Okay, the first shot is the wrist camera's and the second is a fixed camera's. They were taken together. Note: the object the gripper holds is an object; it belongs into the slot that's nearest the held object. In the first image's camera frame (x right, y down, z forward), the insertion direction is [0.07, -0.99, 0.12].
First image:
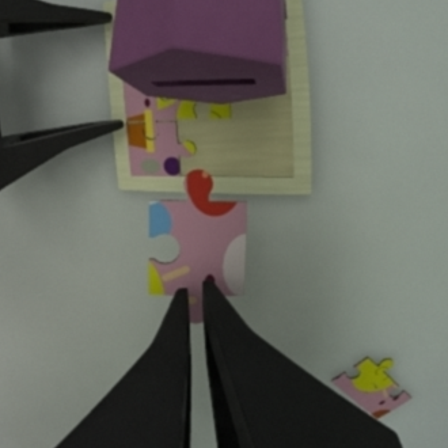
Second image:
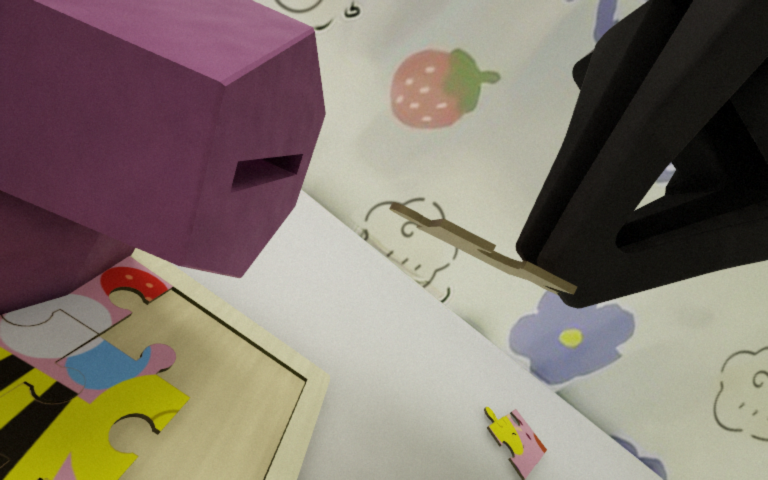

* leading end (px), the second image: (390, 205)
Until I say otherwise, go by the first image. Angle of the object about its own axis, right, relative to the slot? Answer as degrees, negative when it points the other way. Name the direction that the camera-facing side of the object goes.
18
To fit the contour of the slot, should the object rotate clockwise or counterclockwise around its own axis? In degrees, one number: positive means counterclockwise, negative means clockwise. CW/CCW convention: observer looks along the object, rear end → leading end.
18
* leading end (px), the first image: (198, 169)
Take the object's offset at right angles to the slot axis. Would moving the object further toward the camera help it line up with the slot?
No
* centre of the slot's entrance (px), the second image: (274, 169)
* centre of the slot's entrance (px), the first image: (202, 82)
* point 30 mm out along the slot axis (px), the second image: (394, 221)
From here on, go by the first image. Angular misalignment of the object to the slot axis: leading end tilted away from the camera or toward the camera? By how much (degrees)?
toward, 3°
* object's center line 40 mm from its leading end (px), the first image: (197, 297)
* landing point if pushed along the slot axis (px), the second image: (279, 156)
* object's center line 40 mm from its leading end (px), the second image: (538, 280)
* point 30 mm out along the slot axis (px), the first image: (197, 176)
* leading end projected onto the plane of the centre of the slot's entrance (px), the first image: (202, 79)
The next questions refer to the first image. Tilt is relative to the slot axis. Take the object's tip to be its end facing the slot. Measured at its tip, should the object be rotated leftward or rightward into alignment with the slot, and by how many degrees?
Rightward, 4°
